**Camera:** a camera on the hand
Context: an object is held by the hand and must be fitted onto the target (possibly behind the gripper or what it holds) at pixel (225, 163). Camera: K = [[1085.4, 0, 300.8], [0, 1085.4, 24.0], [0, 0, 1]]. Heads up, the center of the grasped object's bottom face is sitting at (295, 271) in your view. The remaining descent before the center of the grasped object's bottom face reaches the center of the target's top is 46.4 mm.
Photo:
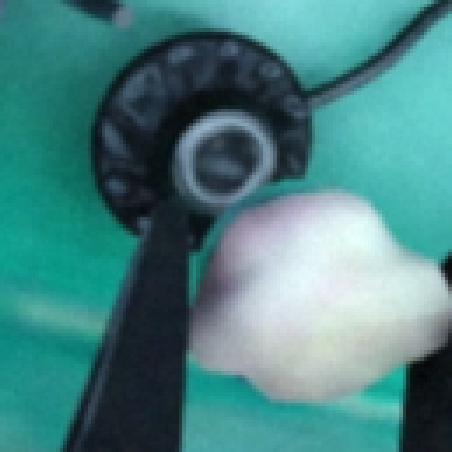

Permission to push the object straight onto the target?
No. Tilt the object's tail end 12° right and 3° up in the image, pivoting on its leading end. Move the object 5.3 mm right. Then push it straight on.
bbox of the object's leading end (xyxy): [196, 179, 391, 360]
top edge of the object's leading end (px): (296, 178)
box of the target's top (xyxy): [172, 109, 277, 216]
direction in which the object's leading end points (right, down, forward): [-0.17, -0.24, 0.96]
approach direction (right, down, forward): [-0.36, -0.18, 0.91]
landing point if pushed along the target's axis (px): (194, 162)
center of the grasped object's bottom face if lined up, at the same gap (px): (334, 270)
